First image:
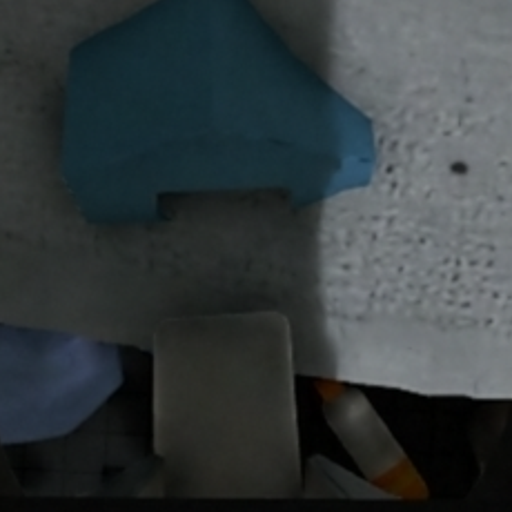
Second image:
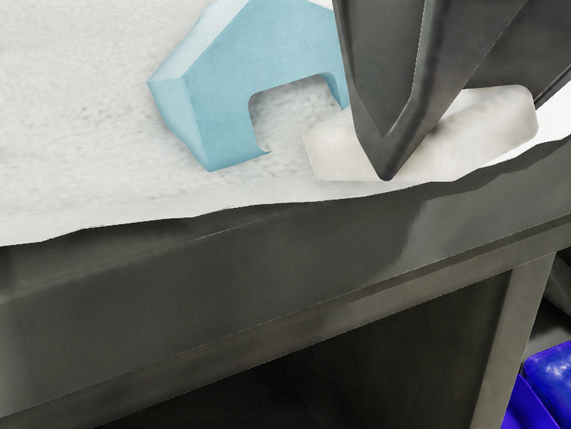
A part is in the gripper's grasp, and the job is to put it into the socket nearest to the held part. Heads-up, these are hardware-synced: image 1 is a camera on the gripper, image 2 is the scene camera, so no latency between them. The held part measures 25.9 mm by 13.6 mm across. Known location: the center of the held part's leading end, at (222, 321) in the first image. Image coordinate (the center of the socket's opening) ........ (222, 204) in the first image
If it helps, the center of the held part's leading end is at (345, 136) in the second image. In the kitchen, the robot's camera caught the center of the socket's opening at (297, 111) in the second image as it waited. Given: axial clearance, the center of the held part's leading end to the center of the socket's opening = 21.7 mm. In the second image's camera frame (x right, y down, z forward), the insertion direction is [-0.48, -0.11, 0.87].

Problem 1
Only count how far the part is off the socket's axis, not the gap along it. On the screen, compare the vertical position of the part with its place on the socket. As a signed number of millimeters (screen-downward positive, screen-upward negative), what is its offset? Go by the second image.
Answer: +6 mm

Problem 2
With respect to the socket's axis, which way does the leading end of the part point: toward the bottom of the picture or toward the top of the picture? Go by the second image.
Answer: Down

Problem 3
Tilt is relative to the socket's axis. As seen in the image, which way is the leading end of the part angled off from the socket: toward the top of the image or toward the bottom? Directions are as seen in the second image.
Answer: bottom

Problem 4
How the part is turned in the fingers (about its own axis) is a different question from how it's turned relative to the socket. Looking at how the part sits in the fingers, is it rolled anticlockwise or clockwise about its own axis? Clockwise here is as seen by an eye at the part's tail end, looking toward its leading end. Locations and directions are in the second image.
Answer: Anticlockwise

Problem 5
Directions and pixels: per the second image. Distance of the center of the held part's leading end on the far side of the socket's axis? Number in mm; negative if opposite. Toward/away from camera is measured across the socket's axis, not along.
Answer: 1

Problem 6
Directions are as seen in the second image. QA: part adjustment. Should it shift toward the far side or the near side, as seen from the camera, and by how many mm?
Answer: Near side, 1 mm

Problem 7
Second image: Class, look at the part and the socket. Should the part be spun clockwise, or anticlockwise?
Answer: clockwise

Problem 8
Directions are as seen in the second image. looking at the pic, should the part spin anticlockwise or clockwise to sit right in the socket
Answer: clockwise

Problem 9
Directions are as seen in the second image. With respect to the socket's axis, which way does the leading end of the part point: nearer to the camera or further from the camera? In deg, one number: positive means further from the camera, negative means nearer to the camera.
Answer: -1

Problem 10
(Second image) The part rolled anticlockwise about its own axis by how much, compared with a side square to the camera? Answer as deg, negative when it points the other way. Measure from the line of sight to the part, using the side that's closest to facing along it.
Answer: 18
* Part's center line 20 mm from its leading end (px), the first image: (227, 428)
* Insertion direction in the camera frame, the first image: [-0.03, -0.88, 0.47]
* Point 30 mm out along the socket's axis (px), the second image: (362, 109)
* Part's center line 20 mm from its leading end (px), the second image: (398, 134)
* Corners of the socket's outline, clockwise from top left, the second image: (244, 96), (333, 68), (346, 124), (259, 155)
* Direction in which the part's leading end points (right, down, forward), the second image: [-0.49, -0.07, 0.87]
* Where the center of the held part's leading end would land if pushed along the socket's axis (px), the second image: (300, 134)
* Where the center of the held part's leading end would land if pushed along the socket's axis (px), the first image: (220, 216)
